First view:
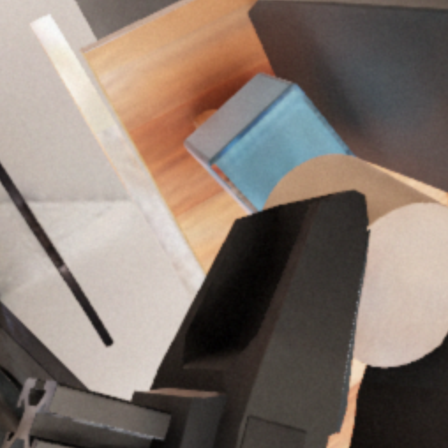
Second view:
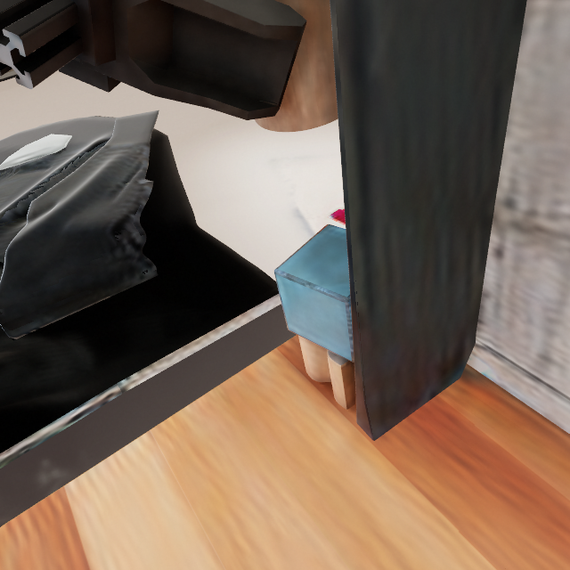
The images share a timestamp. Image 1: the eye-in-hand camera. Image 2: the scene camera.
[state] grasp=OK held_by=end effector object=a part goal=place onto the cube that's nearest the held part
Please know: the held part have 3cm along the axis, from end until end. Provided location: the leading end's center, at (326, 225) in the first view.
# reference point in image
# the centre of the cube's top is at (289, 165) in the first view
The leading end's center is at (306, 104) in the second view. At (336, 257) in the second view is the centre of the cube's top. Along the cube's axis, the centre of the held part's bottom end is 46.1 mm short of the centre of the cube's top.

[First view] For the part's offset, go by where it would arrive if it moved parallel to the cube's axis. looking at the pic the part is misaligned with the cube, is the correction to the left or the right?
to the right
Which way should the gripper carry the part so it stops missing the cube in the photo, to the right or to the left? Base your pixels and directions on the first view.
It should carry it to the right.
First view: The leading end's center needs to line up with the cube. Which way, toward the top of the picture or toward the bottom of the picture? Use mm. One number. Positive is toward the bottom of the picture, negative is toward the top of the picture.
-1
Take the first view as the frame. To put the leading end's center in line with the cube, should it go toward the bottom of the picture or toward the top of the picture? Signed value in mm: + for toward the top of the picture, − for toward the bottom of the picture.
1
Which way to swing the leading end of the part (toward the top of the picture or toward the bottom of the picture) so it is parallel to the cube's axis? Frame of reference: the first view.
Down
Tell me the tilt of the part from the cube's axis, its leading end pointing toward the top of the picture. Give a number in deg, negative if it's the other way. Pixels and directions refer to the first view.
4
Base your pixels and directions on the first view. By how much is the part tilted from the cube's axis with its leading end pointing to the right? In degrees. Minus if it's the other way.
-4
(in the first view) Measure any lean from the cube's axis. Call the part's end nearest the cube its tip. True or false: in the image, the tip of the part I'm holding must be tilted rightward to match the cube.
True
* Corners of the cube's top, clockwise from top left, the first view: (206, 164), (295, 80), (364, 166), (283, 246)
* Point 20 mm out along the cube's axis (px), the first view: (319, 183)
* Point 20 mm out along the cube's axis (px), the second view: (330, 203)
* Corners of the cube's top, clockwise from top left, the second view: (271, 269), (326, 221), (403, 244), (349, 302)
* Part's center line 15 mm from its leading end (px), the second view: (294, 45)
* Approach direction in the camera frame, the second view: [0.17, 0.75, 0.64]
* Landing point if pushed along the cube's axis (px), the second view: (325, 242)
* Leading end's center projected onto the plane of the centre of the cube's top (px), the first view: (253, 173)
